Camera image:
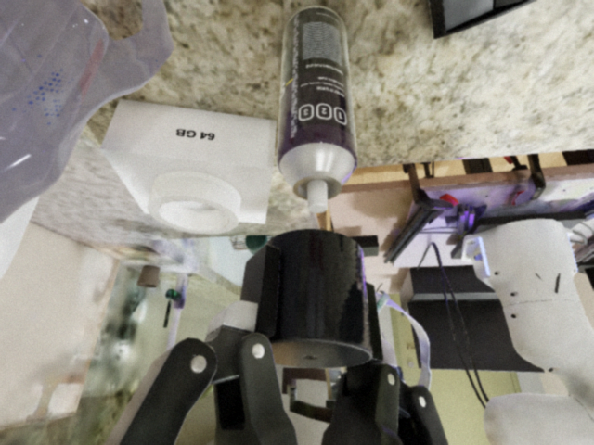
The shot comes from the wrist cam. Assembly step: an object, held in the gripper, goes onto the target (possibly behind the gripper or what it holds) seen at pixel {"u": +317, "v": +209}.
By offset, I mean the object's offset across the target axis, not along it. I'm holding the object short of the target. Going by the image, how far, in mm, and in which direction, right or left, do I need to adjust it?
3.2 mm, right
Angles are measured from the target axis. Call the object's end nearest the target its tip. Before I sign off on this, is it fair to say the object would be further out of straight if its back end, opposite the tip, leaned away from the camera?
No
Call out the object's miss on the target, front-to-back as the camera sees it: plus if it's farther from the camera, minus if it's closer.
-9.7 mm
